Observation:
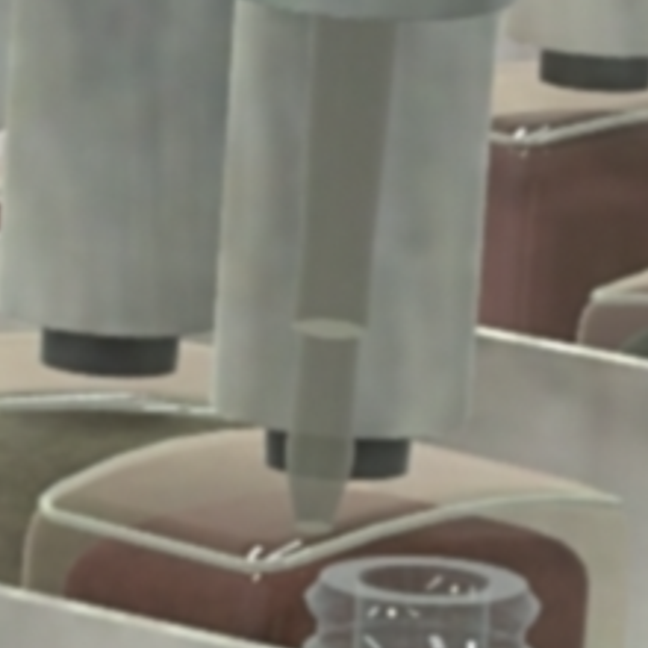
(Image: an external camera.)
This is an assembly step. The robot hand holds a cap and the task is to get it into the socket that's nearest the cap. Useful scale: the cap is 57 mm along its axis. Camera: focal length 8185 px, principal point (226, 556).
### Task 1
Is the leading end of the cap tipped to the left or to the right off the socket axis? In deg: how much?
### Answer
left, 2.0°
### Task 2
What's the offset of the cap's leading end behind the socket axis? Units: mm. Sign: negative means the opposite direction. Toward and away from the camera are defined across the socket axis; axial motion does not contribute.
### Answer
-2.6
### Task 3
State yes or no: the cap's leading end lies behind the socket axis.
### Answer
no
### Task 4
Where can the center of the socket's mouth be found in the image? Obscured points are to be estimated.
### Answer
(423, 580)
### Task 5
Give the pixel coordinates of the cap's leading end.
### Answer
(313, 527)
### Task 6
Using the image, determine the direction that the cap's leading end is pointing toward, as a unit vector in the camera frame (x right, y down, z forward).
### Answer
[-0.08, 0.96, 0.28]
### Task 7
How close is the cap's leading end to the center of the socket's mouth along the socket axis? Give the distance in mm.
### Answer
3.0 mm
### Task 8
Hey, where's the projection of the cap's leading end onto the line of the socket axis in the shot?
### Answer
(426, 520)
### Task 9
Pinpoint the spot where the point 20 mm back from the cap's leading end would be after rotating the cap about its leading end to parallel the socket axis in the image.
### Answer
(332, 122)
